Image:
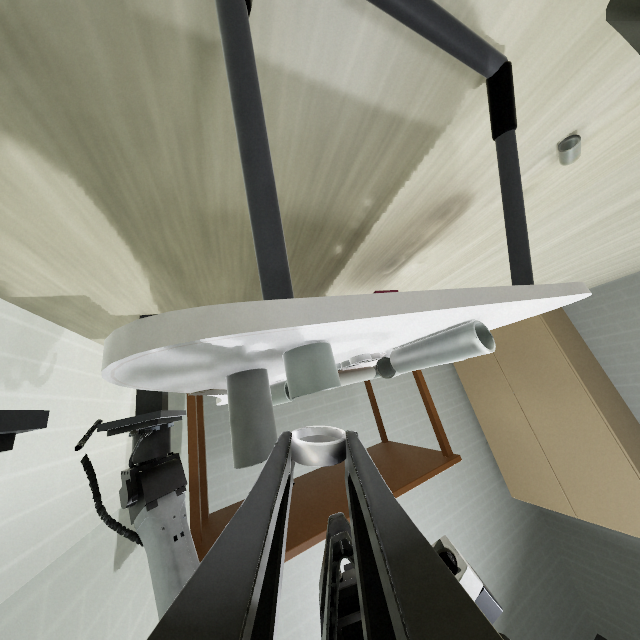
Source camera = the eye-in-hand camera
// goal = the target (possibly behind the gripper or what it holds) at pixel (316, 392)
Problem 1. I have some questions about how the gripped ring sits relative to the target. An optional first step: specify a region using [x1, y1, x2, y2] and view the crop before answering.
[240, 370, 370, 500]
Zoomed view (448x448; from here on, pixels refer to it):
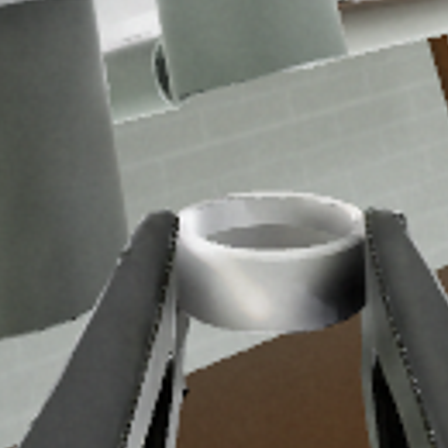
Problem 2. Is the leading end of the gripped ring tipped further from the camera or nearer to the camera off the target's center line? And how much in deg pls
7° nearer
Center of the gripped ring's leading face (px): [271, 219]
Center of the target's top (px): [262, 77]
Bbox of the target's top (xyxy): [172, 55, 350, 100]
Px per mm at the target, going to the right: 7.0
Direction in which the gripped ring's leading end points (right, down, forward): [0.00, -0.98, 0.22]
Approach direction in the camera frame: [-0.23, -0.92, 0.31]
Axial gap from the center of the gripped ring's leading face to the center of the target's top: 17.4 mm
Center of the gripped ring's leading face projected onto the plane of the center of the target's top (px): [242, 82]
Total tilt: 15°
